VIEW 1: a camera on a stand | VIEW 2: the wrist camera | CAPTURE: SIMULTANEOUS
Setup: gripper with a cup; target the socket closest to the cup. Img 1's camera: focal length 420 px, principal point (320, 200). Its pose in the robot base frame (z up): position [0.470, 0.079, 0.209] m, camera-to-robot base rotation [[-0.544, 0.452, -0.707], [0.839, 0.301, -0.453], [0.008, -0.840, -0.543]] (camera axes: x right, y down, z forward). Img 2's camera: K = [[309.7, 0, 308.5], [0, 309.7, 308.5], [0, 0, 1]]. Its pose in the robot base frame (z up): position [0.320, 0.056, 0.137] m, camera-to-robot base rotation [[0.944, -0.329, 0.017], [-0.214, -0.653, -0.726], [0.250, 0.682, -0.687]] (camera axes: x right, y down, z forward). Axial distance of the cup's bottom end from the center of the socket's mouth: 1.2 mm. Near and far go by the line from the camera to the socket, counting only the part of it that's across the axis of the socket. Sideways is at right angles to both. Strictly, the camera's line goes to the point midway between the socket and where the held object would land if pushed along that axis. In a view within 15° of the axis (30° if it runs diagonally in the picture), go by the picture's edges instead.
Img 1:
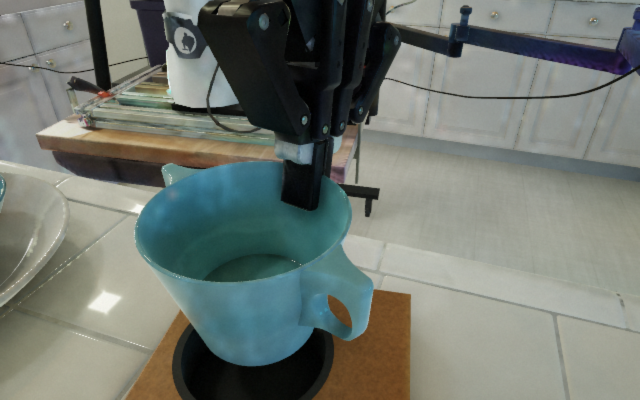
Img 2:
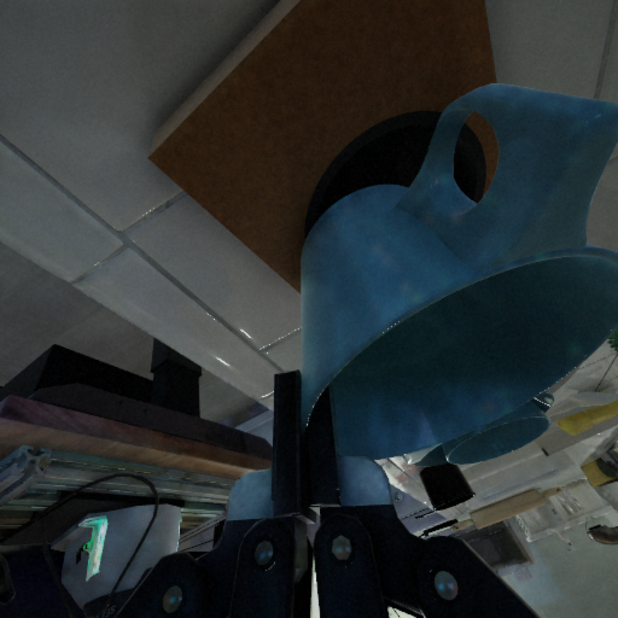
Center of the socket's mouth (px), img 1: (254, 348)
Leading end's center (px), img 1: (259, 319)
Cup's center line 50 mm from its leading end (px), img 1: (250, 248)
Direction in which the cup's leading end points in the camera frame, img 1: [0.01, 0.84, 0.54]
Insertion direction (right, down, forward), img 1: [-0.01, 0.84, 0.54]
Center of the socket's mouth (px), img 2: (396, 220)
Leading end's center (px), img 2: (365, 250)
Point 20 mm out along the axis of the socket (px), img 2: (419, 245)
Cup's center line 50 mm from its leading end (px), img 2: (422, 332)
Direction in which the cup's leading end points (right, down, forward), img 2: [-0.26, -0.69, 0.68]
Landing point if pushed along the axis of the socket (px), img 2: (364, 248)
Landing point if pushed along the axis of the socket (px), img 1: (259, 320)

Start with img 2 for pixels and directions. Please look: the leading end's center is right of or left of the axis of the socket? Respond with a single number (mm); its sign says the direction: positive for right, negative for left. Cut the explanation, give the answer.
-17.7

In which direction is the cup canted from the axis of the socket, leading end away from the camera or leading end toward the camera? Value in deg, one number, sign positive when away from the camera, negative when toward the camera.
-1

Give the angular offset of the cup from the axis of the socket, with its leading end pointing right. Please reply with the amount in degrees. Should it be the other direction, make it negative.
0

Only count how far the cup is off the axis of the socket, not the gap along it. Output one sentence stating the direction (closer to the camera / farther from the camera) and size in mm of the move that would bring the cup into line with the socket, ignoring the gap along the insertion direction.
Move it 1.4 mm closer to the camera.

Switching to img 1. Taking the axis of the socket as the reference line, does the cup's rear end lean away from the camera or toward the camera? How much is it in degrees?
0°

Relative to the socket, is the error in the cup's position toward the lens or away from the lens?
Away from the lens

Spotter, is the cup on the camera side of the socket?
No
